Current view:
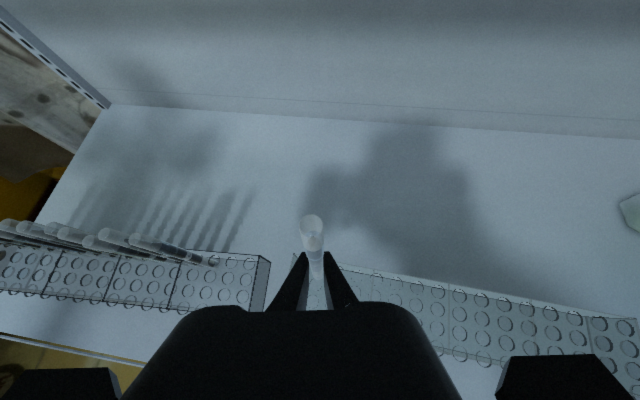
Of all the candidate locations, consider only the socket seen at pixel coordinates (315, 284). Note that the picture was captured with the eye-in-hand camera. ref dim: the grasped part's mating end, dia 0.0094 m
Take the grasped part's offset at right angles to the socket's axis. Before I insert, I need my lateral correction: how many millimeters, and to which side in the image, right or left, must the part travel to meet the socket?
5.2 mm, left
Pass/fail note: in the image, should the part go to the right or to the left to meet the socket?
To the left
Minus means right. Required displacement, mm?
5.2 mm
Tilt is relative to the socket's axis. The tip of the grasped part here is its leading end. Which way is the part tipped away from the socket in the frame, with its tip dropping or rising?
dropping
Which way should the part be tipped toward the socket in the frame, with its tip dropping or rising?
rising
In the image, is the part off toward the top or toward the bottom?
Top
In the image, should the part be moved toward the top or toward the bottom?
Bottom
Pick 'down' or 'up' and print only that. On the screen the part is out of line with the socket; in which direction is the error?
up
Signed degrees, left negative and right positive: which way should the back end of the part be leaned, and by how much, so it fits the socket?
-4°
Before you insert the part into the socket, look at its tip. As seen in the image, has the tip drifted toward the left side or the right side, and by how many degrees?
The left side, 4 degrees
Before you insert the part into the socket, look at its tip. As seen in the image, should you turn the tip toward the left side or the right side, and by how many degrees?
The right side, 4 degrees
